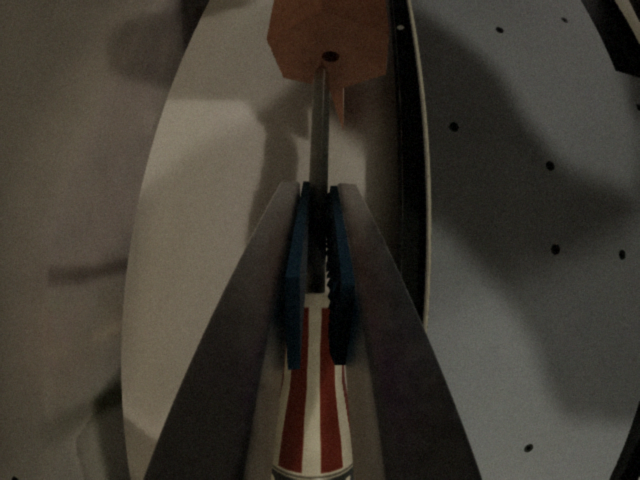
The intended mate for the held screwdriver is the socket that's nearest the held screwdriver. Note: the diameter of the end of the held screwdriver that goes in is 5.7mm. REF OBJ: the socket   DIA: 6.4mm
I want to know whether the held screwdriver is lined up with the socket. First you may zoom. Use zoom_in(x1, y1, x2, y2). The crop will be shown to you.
zoom_in(280, 50, 380, 150)
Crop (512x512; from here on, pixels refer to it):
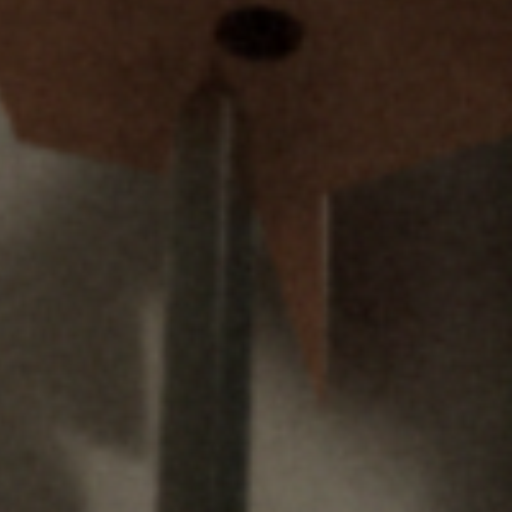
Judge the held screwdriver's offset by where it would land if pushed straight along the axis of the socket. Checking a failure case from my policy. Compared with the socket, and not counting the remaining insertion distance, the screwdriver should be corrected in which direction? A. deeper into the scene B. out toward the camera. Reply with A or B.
A
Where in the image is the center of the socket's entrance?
[258, 34]
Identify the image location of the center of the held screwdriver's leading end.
[216, 49]
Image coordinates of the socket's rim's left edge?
[212, 32]
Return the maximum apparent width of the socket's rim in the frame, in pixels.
91 px
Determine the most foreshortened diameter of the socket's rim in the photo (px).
54 px
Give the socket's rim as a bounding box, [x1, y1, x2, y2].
[212, 6, 303, 60]
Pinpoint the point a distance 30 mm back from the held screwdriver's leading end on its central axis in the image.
[202, 421]
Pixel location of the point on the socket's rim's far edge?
[256, 61]
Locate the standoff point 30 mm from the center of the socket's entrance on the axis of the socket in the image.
[245, 392]
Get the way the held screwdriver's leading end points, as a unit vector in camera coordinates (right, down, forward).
[0.03, -0.99, 0.10]
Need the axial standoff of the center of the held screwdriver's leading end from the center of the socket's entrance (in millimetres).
3.2 mm
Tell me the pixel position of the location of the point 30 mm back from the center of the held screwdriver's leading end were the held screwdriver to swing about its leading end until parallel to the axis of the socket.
[198, 422]
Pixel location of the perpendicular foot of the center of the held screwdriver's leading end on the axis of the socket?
[256, 68]
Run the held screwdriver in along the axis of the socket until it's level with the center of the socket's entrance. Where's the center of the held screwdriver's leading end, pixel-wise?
[218, 15]
